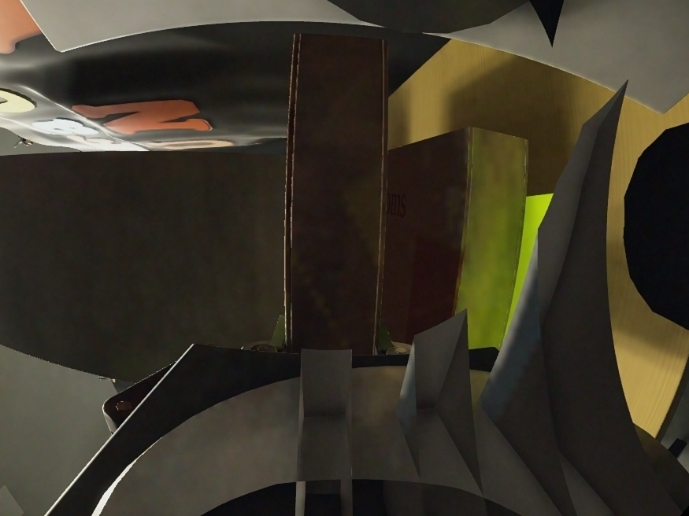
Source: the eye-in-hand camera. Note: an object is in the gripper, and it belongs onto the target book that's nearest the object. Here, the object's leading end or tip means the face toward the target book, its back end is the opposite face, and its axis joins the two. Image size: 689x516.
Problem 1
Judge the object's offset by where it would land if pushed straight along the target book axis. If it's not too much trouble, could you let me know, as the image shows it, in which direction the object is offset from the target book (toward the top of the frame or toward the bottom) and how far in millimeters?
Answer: Toward the top of the frame, 13 mm

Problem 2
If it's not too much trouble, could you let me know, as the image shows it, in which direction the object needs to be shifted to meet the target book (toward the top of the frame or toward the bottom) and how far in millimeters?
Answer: Toward the bottom of the frame, 13 mm

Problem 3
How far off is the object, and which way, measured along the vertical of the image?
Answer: 13 mm toward the top

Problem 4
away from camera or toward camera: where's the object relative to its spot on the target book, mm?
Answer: toward camera, 11 mm

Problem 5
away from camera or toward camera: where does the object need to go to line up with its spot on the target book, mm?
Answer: away from camera, 11 mm

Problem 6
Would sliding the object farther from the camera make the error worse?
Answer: No

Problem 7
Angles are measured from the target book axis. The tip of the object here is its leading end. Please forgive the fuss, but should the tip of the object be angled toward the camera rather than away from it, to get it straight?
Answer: No

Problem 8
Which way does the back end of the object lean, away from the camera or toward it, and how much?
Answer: Away from the camera, 5 degrees.
